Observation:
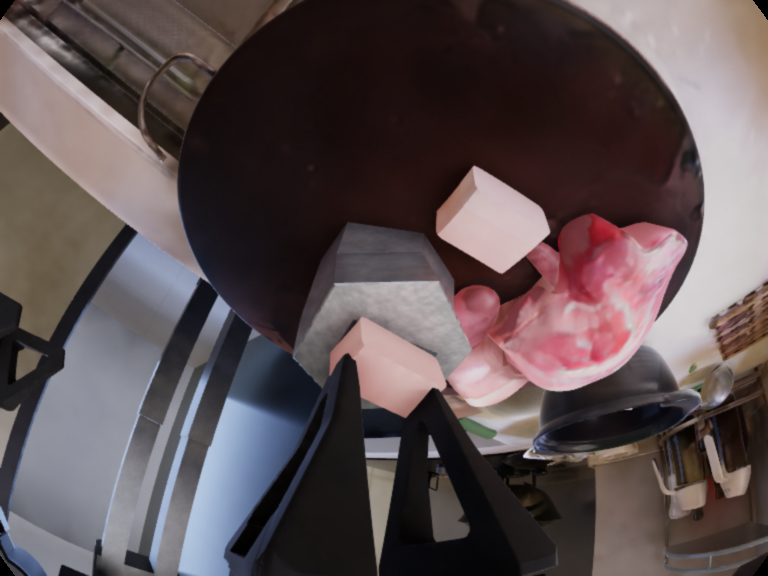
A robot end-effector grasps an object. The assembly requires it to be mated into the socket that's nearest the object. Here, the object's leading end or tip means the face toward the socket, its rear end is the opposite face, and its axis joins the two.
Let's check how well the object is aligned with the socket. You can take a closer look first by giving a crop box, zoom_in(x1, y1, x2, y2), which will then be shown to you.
zoom_in(240, 260, 430, 450)
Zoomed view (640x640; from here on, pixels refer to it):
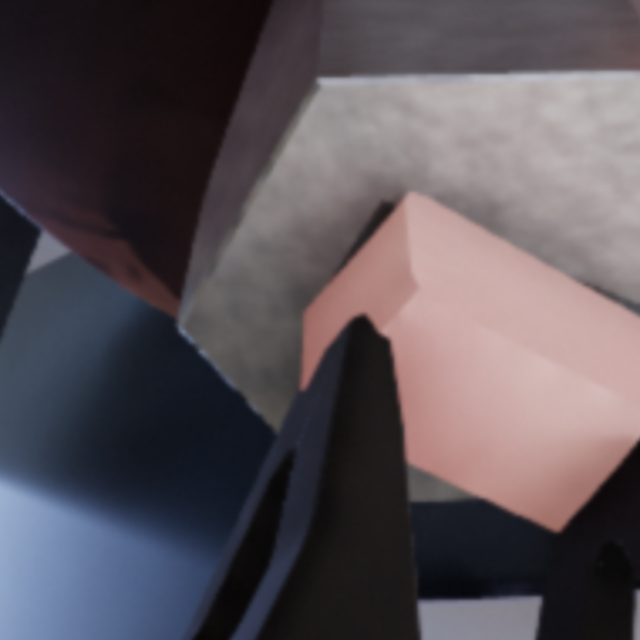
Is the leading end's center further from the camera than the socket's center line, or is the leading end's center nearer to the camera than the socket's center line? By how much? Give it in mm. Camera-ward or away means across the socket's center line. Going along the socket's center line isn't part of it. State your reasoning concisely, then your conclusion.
Leading end at (488, 316), socket at (488, 321)
Gap along the axis ≈ 2.1 mm
Pushed straight in, it lands at (487, 305)
Its miss has a component of 16.2 px nearer to the camera
Scale that way ≈ 6.36 px/mm
Offset = 16.2 / 6.36 = 2.5 mm
=> Nearer, 2.5 mm
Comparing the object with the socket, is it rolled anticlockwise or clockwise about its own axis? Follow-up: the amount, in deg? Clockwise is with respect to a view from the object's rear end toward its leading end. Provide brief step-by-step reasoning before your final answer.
Across its leading end, its midline runs from (435, 369) to (545, 258)
Matched to the socket, that would run from (444, 374) to (536, 253)
So it's rolled about 8° clockwise
=> Clockwise, 8 degrees
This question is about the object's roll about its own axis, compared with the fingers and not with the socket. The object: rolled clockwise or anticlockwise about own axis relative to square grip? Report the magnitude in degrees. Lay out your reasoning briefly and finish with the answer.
Across its leading end, its midline runs from (435, 369) to (545, 258)
Square in the fingers, that would run from (447, 375) to (533, 252)
So it's rolled about 10° clockwise
=> Clockwise, 10 degrees
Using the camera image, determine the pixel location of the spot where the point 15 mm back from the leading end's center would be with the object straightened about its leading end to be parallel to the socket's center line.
(503, 401)
